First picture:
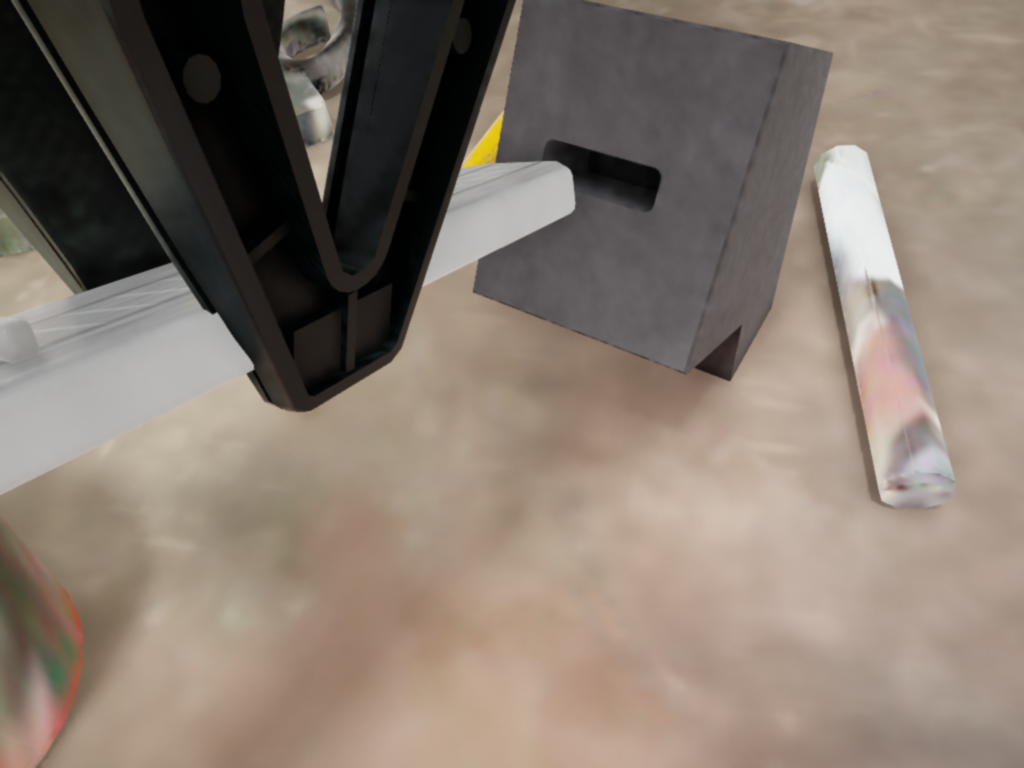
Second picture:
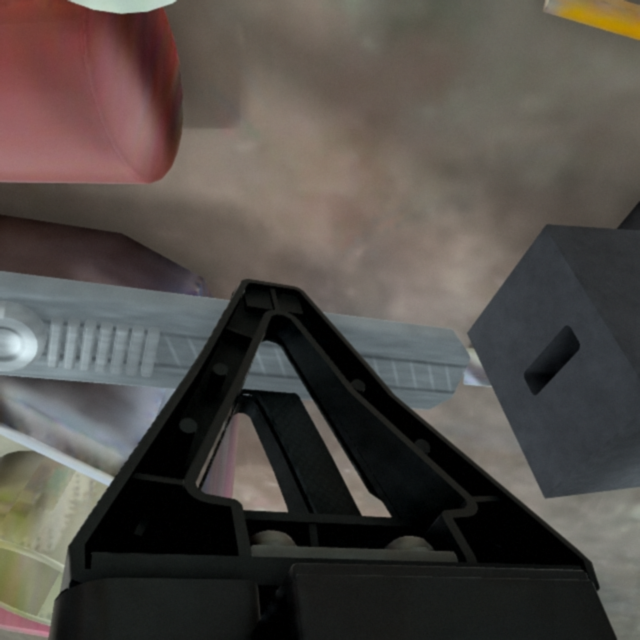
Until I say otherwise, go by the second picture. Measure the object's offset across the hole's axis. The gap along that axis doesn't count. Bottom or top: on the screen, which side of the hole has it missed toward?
bottom

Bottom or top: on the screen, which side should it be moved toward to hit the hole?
top

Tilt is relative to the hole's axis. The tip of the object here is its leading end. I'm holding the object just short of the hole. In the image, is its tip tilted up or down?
Down

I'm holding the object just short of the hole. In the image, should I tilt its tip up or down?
Up

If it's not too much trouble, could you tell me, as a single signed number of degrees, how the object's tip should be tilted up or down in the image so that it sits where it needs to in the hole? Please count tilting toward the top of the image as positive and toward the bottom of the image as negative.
+7°

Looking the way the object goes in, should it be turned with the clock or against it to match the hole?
With it

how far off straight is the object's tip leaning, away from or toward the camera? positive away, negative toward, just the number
-3°
